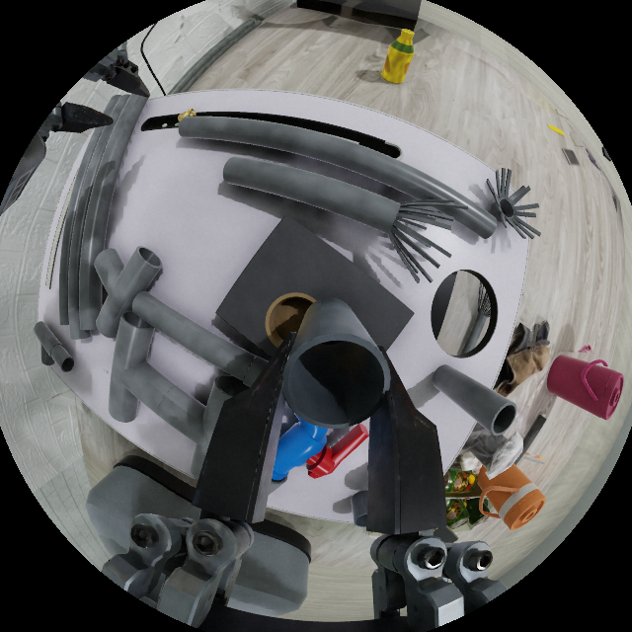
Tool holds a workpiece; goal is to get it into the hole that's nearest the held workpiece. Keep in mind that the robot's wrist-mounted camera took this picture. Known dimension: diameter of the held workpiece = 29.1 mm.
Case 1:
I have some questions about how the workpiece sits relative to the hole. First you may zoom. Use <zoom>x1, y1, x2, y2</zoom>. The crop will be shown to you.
<zoom>240, 250, 420, 430</zoom>
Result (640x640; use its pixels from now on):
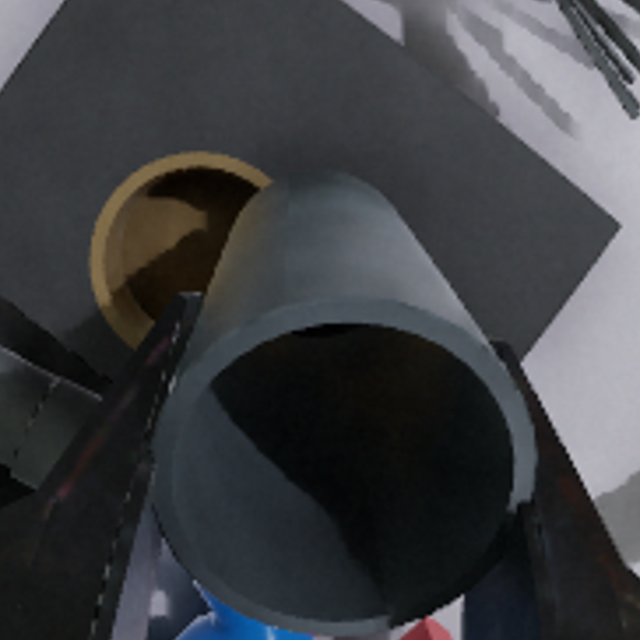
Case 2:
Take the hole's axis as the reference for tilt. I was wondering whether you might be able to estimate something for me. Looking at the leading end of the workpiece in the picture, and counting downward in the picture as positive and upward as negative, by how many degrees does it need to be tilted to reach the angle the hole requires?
+6°
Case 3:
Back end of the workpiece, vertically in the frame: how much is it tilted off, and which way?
6°, down
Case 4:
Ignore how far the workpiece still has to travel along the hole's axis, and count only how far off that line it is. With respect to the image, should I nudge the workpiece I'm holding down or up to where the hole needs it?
down
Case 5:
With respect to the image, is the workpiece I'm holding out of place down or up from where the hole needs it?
up
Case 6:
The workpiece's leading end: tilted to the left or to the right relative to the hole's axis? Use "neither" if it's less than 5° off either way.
neither
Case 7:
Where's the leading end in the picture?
[318, 261]
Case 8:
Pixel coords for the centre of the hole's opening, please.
[198, 264]
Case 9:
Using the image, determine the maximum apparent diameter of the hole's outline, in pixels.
194
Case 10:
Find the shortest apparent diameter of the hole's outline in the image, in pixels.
190
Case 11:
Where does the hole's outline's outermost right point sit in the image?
[296, 264]
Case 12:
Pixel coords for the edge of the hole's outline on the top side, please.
[197, 166]
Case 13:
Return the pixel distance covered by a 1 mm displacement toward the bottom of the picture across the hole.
5.9
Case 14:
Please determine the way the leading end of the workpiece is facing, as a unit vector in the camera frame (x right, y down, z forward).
[0.03, -0.20, 0.98]
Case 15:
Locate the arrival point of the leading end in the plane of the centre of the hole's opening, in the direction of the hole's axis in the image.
[316, 256]
